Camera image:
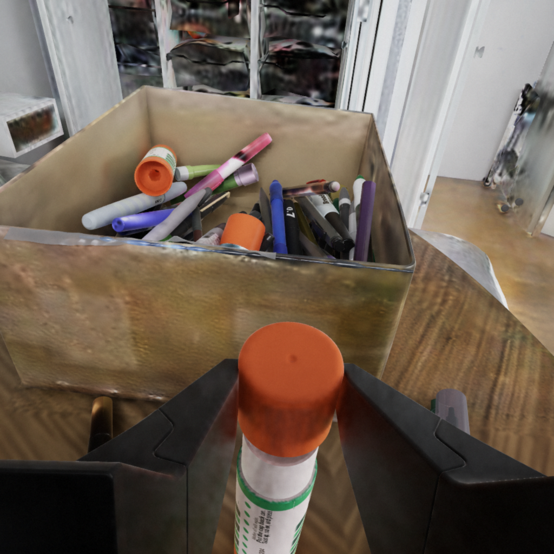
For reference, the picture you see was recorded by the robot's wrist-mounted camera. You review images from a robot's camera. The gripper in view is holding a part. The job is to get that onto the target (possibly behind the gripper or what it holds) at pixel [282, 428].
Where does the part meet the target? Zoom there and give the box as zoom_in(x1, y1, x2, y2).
zoom_in(190, 270, 420, 500)
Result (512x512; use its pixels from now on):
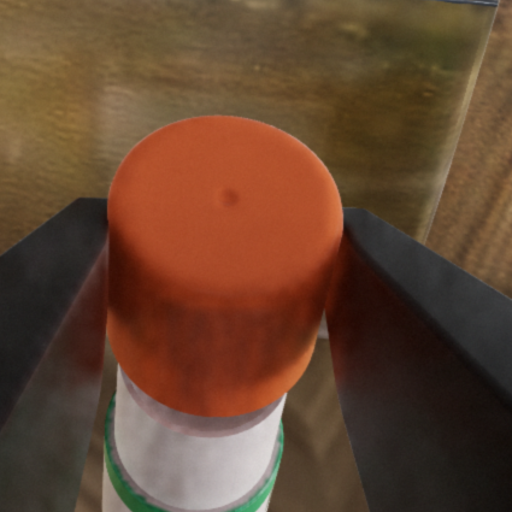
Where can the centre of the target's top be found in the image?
(205, 353)
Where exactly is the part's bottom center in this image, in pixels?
(211, 315)
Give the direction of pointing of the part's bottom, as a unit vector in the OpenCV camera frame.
[-0.06, 0.76, 0.64]
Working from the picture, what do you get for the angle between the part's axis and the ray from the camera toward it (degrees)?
32
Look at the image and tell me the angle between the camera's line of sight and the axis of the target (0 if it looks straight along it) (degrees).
32
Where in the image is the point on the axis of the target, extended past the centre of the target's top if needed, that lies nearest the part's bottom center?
(212, 304)
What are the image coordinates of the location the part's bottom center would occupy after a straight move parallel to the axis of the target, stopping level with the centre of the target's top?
(204, 364)
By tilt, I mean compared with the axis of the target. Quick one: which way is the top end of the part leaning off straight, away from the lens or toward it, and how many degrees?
Toward the lens, 2°
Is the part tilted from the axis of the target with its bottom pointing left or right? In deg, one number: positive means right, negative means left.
1
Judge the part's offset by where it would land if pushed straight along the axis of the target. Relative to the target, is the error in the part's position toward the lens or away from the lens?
Toward the lens
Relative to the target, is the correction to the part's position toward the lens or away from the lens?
Away from the lens
